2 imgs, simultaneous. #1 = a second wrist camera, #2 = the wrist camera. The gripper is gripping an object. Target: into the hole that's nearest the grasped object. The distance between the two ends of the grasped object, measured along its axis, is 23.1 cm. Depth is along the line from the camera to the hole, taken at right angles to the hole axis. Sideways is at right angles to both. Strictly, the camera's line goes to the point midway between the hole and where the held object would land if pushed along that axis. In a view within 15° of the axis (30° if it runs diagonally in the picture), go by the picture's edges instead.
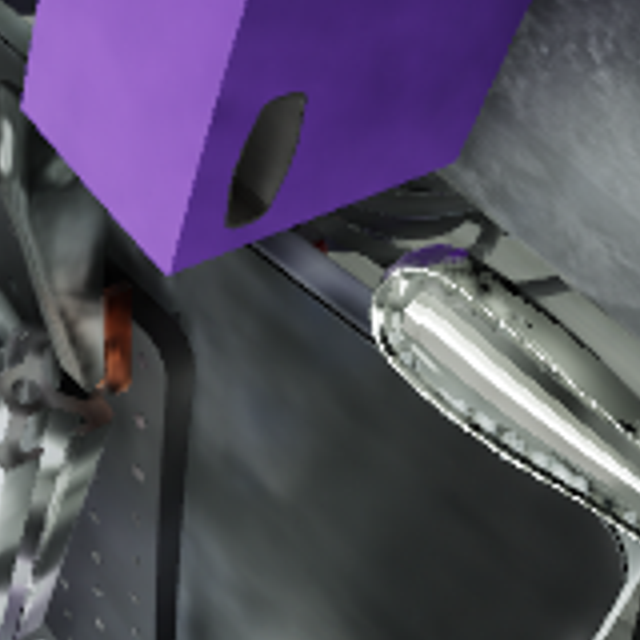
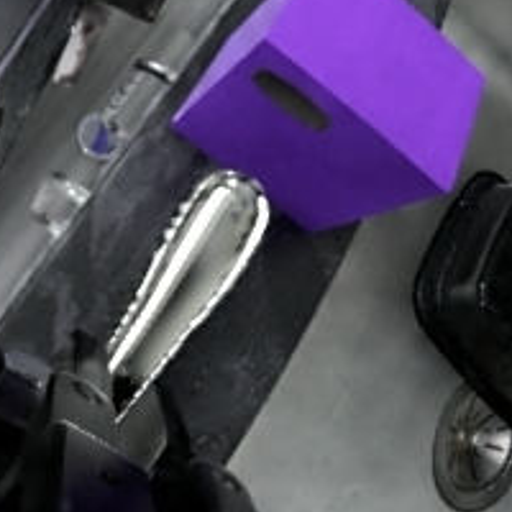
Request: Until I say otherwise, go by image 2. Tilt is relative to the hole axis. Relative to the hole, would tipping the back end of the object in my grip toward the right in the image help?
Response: Yes
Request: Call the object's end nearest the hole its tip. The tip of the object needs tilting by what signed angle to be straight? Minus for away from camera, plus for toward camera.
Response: -4°
